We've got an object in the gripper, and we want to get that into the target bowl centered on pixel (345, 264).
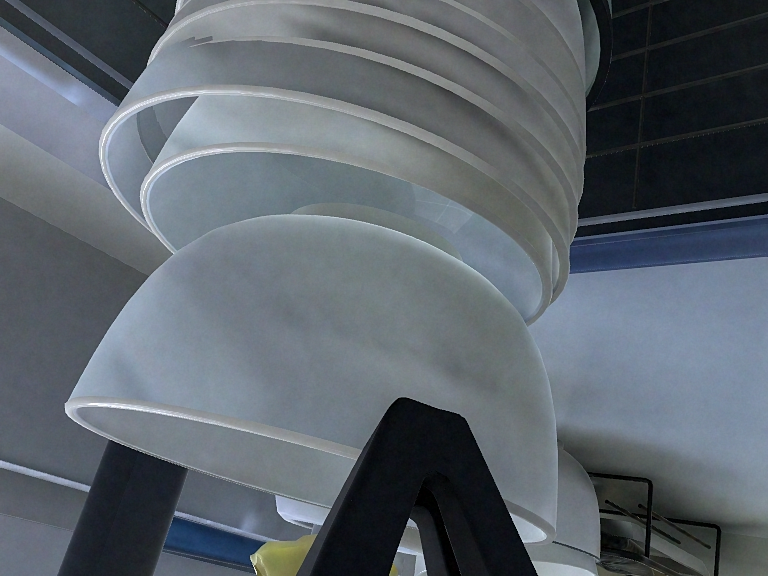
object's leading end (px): (373, 251)
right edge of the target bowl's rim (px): (532, 317)
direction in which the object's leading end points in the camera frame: [0.24, -0.90, 0.37]
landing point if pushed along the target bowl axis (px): (374, 246)
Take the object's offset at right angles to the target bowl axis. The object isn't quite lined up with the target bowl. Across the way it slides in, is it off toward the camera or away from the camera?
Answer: toward
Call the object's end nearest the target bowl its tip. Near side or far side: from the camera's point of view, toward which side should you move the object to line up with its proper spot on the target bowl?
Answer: Far side
